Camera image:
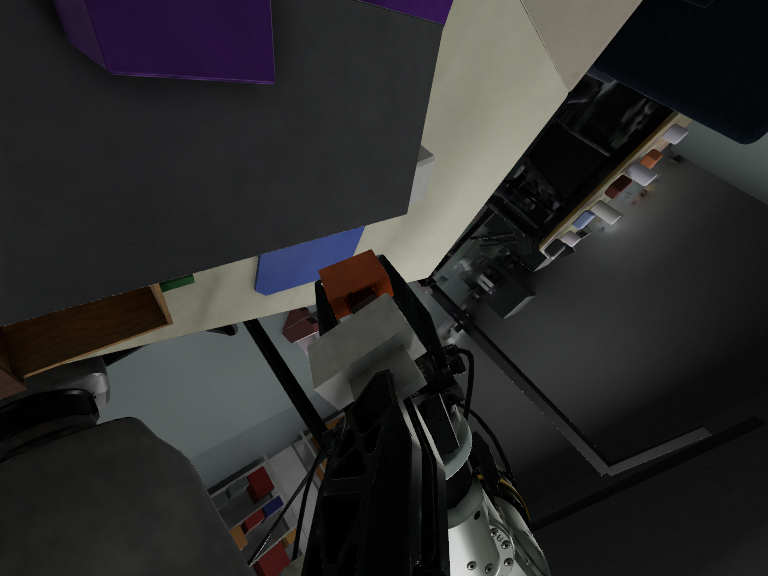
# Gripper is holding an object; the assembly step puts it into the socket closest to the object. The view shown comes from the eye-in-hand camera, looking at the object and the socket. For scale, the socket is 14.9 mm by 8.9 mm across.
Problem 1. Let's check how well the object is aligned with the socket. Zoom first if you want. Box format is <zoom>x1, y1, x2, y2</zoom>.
<zoom>290, 250, 440, 400</zoom>
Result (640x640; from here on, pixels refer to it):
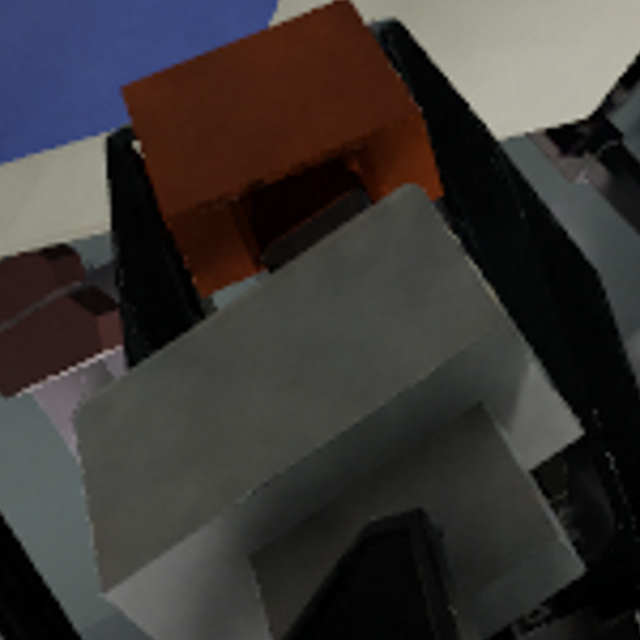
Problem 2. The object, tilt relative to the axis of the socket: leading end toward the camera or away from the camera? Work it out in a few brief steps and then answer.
If it were straight, the object would be seen about 42° from end-on
It's seen about 35° from end-on
Its back end leans 42 - 35 = 7° toward the camera, so its leading end points away from the camera
Answer: away
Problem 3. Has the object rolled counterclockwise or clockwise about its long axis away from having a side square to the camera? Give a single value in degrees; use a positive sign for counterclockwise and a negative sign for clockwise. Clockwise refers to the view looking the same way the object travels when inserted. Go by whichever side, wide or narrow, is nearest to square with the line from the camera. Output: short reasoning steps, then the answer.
Across its leading end, its midline runs from x=276, y=260 to x=364, y=200
Square to the camera, that would run from x=272, y=254 to x=368, y=207
So it's rolled about 10° counterclockwise
Answer: 10
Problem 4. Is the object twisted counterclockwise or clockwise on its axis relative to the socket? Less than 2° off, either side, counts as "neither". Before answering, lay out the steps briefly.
Across its leading end, its midline runs from x=276, y=260 to x=364, y=200
Matched to the socket, that would run from x=271, y=251 to x=369, y=209
So it's rolled about 14° counterclockwise
Answer: counterclockwise
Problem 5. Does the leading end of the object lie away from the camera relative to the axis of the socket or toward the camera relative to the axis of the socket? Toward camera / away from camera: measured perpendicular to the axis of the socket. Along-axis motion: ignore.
away
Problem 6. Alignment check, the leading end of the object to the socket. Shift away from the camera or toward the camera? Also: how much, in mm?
toward, 2.3 mm
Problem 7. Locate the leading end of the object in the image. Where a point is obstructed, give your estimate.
x=320, y=230
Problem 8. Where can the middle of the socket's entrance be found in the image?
x=310, y=206
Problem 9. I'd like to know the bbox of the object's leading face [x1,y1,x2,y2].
[262, 182, 377, 277]
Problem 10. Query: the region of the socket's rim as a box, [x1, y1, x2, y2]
[233, 148, 383, 262]
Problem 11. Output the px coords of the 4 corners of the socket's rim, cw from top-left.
x=233, y=201, x=362, y=148, x=383, y=210, x=259, y=262
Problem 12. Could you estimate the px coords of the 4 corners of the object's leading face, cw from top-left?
x=262, y=242, x=350, y=182, x=377, y=218, x=291, y=277
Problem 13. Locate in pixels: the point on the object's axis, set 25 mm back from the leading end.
x=382, y=356
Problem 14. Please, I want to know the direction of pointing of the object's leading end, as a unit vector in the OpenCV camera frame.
[-0.30, -0.47, 0.83]
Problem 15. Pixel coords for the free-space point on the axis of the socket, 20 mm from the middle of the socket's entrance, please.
x=360, y=318
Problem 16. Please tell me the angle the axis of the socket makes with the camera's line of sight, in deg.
41°
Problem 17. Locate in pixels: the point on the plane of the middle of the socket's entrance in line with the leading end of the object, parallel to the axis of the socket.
x=315, y=220
